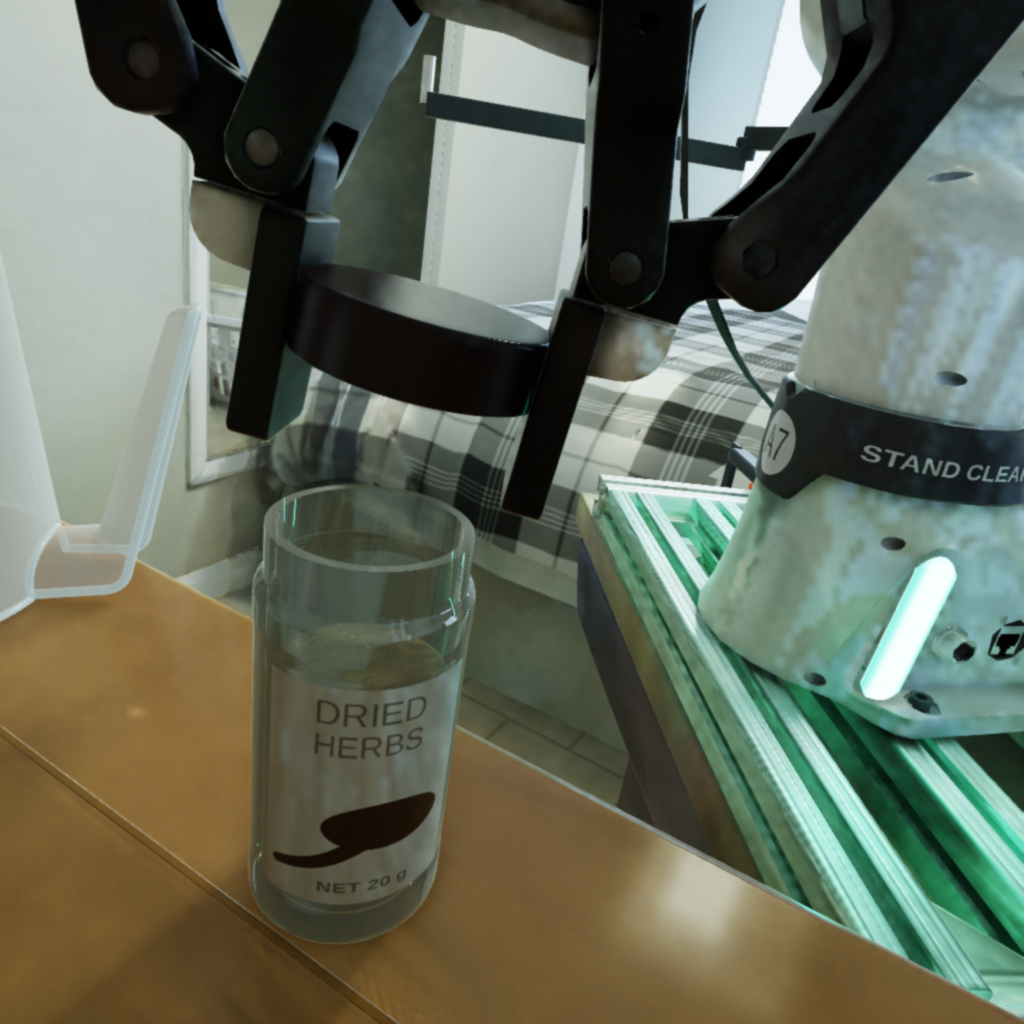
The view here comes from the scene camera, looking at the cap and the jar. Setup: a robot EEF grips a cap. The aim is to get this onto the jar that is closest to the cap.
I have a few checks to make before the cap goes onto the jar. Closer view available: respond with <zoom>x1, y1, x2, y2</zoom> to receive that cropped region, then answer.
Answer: <zoom>110, 210, 600, 700</zoom>
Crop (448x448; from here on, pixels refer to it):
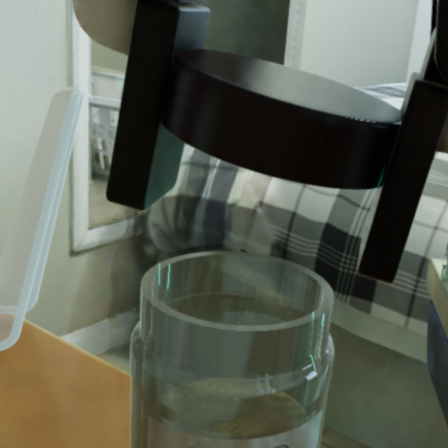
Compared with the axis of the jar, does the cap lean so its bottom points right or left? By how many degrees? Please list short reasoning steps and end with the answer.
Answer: Bottom at x=279, y=146
10 mm back along its center line: x=292, y=94
If it were straight, that would be at x=284, y=93
The difference has a component of 7.5 px right
At about 5.46 px/mm, that's 7.5 / 5.46 = 1.4 mm
Its tail end leans asin(1.4 / 10) = 8° that way, so its bottom points left
Answer: Left, 8 deg
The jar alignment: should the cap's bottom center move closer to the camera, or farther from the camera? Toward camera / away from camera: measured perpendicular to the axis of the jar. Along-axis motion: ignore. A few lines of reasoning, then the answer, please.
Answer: Bottom at x=279, y=146, jar at x=240, y=286
Gap along the axis ≈ 29.2 mm
Pushed straight on, it lands at x=265, y=285
Its miss has a component of 2.7 px farther from the camera
Scale that way ≈ 2.0 px/mm
Offset = 2.7 / 2.0 = 1.4 mm
Answer: Closer
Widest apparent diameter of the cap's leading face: 238 px
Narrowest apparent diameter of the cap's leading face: 55 px
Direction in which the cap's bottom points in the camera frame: [-0.28, 0.89, 0.37]
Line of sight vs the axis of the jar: 66 deg
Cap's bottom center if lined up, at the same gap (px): x=252, y=144
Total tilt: 8 deg
